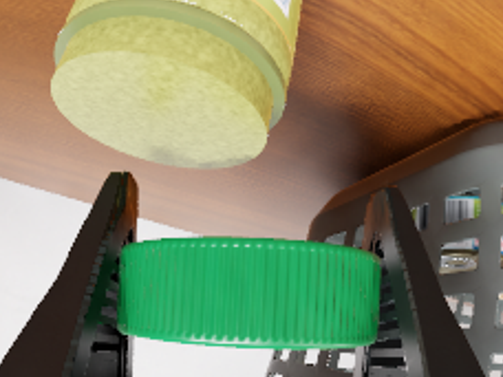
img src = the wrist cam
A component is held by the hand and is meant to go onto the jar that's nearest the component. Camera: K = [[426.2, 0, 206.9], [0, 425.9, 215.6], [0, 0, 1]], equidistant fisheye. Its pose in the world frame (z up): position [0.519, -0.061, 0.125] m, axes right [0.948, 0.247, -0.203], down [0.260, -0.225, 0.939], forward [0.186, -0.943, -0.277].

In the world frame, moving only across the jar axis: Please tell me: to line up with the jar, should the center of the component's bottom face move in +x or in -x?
-x

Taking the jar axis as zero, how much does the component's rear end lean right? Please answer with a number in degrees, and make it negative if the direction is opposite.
9

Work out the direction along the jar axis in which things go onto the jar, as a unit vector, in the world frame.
[0.00, 0.00, -1.00]

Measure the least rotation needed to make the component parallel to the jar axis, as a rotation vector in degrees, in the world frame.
[-1, -9, 0]

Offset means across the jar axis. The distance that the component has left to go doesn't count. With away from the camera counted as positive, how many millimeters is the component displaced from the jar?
6.7 mm

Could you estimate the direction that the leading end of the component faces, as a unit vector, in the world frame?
[-0.16, 0.02, -0.99]

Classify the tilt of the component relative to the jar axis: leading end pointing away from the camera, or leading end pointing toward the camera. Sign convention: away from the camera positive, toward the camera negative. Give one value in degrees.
-3

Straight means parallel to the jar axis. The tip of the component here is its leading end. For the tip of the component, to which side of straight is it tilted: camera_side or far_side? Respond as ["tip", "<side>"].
["tip", "camera_side"]
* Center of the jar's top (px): (155, 122)
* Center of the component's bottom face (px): (250, 260)
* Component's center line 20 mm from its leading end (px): (246, 337)
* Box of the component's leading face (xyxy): [121, 236, 380, 273]
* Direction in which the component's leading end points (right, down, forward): [0.06, -0.97, 0.22]
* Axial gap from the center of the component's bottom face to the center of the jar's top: 29.0 mm
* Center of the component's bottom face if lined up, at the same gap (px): (126, 226)
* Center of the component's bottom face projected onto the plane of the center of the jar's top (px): (268, 158)
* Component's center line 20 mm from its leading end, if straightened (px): (235, 336)
